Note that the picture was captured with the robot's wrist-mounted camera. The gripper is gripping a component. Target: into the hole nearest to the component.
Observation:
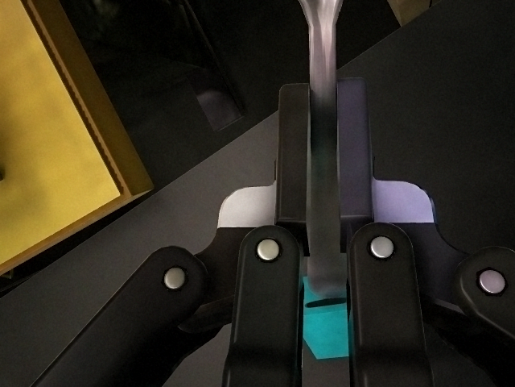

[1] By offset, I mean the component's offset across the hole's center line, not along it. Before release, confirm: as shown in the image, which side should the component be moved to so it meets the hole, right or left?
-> Left
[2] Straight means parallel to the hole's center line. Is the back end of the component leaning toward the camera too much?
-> Yes
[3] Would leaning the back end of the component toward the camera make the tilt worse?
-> Yes
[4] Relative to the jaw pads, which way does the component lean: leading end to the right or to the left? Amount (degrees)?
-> Right, 1 degree
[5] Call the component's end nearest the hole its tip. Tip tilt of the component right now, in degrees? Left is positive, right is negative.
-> +12°
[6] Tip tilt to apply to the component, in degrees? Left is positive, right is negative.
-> -12°
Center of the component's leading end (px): (328, 296)
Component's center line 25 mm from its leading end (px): (326, 259)
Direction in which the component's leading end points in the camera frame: [0.13, 0.67, 0.73]
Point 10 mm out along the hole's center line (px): (318, 287)
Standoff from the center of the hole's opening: 3.2 mm
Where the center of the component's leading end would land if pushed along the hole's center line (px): (330, 301)
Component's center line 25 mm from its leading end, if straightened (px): (308, 257)
